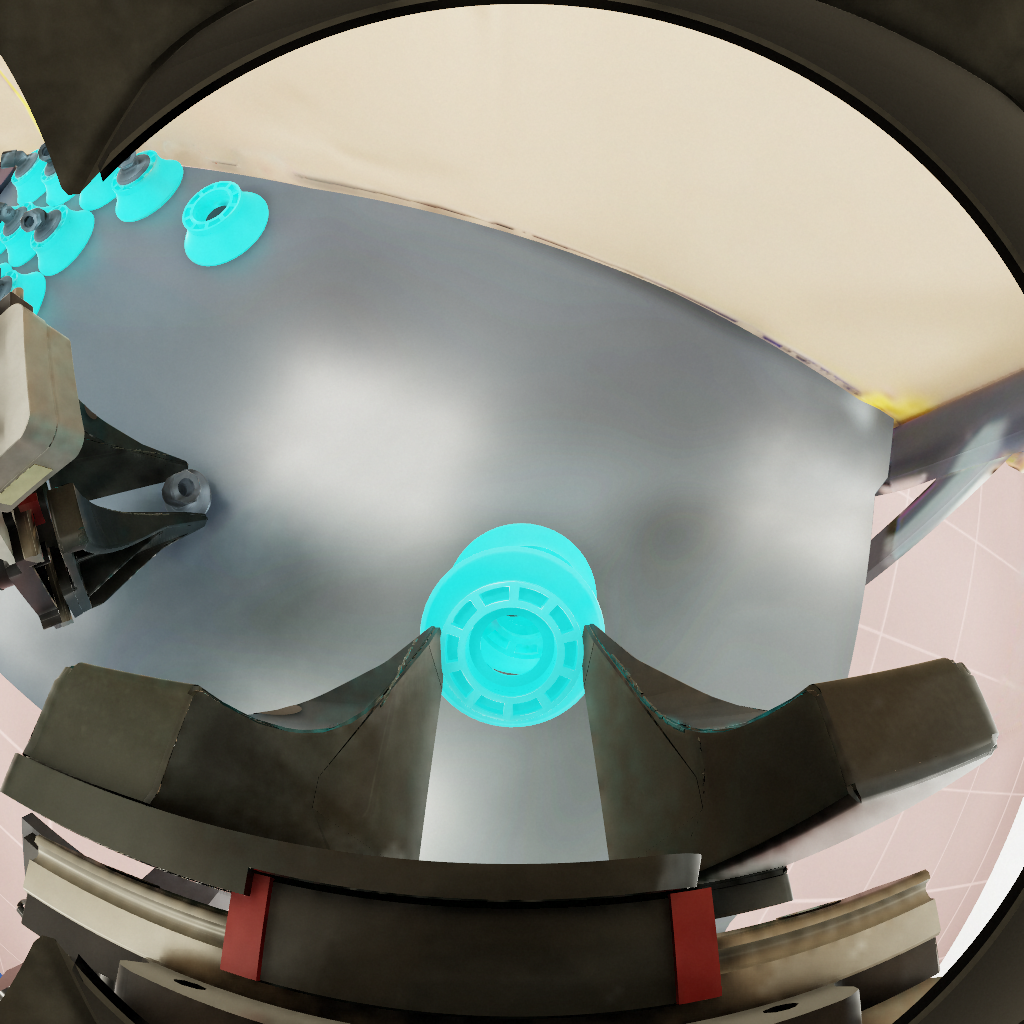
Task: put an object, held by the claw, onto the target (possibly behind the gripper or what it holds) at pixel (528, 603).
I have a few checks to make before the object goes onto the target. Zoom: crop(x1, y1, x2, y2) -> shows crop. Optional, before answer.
crop(300, 470, 630, 800)
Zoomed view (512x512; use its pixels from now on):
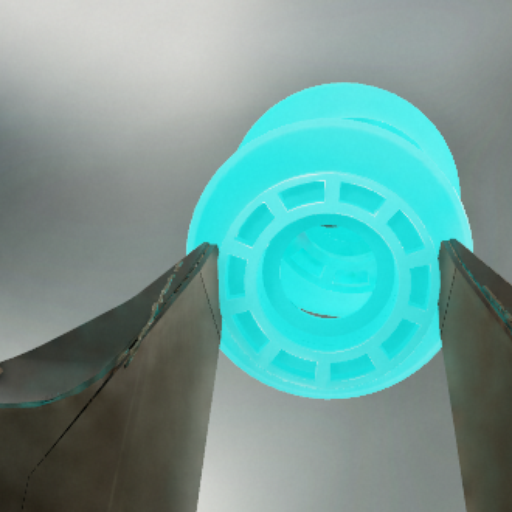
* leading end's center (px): (329, 261)
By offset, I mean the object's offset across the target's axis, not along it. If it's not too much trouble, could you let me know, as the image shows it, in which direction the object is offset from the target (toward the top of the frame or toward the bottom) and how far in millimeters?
Toward the bottom of the frame, 11.2 mm
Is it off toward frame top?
No
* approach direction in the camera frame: [-0.08, 0.12, 0.99]
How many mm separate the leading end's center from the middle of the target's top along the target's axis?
Can't tell exactly when looking along the axis: roughly 4 to 23 mm. A side view would settle it.
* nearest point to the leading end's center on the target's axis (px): (361, 210)
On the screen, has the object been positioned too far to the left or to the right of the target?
It has been positioned too far to the left.
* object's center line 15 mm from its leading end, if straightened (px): (335, 271)
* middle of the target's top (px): (355, 206)
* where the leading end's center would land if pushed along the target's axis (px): (325, 254)
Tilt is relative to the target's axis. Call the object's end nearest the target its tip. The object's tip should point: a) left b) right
a
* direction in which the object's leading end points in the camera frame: [0.02, 0.09, 1.00]
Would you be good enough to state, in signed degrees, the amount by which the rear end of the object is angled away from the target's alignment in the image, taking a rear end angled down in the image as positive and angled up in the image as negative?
+2°
